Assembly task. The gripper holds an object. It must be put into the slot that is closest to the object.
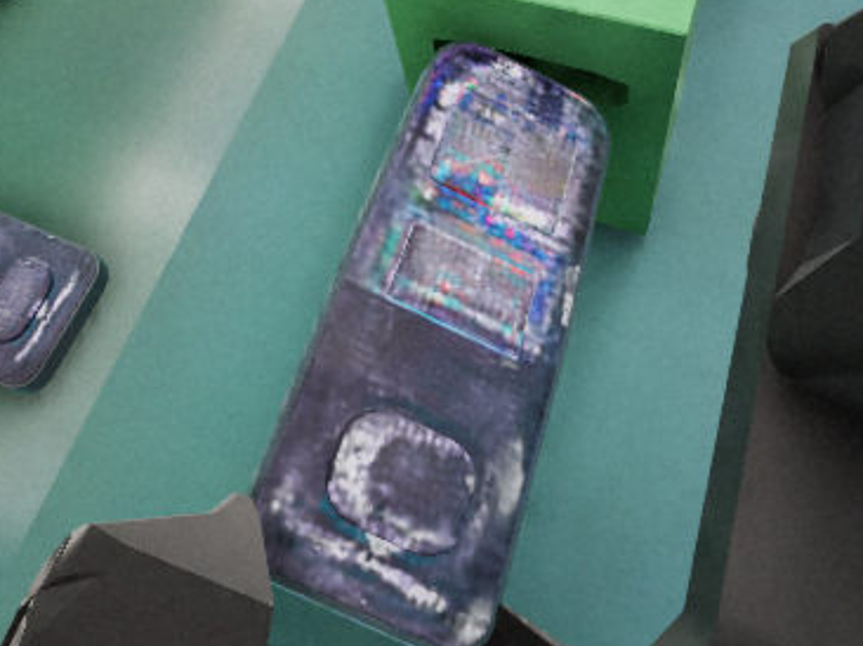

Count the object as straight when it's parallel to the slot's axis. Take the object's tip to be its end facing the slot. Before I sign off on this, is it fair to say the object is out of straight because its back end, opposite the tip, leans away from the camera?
No
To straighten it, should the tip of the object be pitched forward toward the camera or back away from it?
The tip should be pitched forward toward the camera.
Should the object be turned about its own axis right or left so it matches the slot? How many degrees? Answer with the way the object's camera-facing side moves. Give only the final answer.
Left, 26 degrees
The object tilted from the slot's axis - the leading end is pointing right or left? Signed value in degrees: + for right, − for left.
-2
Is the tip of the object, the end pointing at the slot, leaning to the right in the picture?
No
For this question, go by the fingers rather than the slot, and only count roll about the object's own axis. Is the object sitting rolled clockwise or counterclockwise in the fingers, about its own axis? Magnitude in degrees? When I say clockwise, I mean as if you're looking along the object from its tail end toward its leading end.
0 degrees
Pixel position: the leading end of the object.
[526, 76]
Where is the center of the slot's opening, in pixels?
[527, 72]
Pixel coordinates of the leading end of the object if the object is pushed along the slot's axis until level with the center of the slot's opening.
[528, 71]
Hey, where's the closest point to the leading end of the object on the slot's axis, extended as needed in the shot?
[525, 77]
